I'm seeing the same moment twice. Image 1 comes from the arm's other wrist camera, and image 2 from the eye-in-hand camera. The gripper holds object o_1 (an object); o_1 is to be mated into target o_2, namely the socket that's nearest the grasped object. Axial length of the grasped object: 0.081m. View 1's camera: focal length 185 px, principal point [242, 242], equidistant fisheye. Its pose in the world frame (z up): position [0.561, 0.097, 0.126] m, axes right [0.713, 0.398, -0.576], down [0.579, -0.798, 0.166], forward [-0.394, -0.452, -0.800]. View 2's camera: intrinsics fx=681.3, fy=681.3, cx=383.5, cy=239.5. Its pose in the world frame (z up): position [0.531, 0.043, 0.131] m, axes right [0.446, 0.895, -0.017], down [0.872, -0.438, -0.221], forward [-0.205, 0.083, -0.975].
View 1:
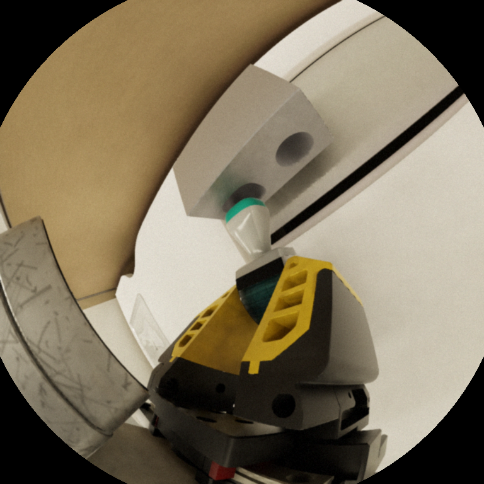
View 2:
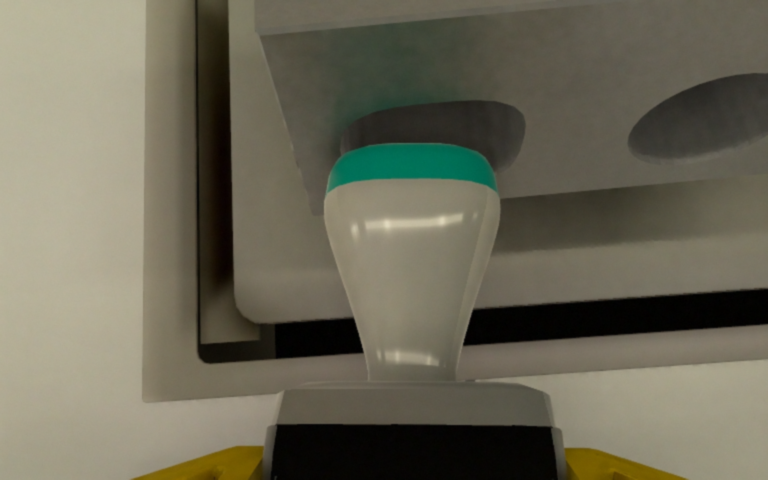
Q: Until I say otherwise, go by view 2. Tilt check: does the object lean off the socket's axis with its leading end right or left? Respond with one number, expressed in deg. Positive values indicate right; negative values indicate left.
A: +5.5
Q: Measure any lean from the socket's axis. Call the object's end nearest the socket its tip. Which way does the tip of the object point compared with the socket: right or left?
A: Right
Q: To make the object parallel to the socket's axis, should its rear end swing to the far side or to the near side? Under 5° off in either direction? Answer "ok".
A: ok
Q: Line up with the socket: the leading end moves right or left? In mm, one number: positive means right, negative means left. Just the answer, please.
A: +3.8
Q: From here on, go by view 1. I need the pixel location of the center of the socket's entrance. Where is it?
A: [244, 199]
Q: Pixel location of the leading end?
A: [242, 206]
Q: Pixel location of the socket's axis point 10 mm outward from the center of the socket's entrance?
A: [250, 211]
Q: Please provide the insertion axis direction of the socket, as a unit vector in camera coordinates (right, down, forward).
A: [-0.39, -0.85, 0.36]
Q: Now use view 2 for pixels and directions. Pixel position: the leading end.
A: [411, 166]
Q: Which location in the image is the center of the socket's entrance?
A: [432, 150]
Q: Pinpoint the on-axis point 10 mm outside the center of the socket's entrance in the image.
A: [439, 203]
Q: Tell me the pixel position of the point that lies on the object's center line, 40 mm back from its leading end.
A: [412, 412]
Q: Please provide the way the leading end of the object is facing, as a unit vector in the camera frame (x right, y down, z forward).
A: [0.01, -0.91, 0.42]
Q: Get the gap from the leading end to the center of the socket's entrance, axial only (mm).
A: 2.6 mm
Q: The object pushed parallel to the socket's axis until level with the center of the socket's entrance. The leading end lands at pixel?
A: [409, 153]
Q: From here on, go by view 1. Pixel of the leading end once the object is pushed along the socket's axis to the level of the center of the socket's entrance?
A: [241, 203]
